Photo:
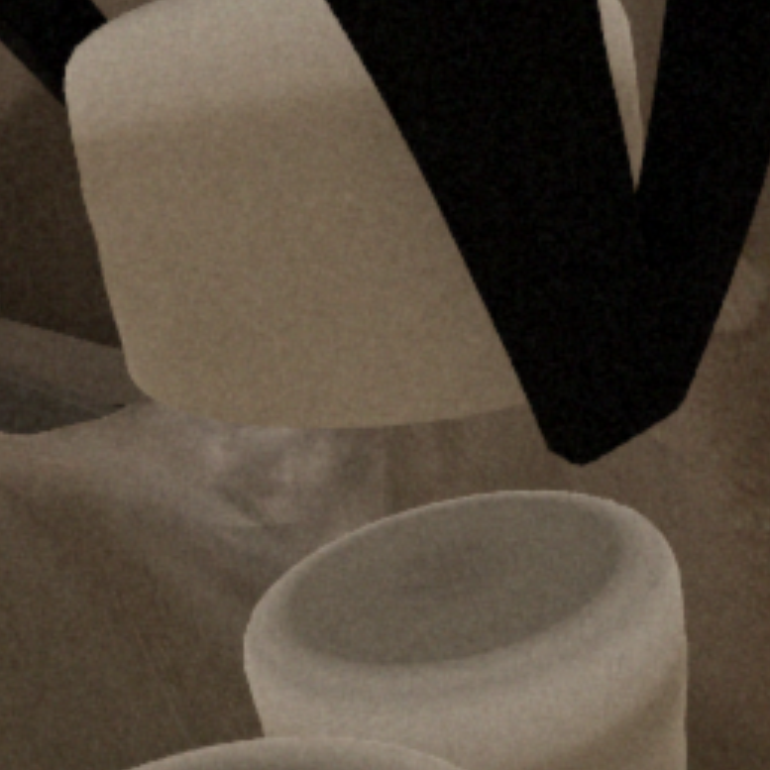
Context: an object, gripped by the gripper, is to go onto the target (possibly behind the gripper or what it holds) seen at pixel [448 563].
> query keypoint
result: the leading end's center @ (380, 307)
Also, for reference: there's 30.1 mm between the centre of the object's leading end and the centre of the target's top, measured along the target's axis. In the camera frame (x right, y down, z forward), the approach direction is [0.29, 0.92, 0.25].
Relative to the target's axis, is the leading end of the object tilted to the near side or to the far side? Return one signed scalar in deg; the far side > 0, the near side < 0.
17

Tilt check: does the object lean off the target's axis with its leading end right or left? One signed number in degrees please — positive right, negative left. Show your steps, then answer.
Leading end at (380, 307)
20 mm back along its center line: (356, 117)
If it were straight, that would be at (324, 129)
The difference has a component of 32.6 px right
At about 9.89 px/mm, that's 32.6 / 9.89 = 3.3 mm
Its top leans asin(3.3 / 20) = 9° that way, so its leading end points left
=> -9
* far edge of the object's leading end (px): (373, 249)
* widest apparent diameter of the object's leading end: 513 px
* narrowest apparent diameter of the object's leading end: 176 px
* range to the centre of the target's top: 8.1 cm
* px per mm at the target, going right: 8.6
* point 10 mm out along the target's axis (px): (429, 482)
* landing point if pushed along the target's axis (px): (447, 566)
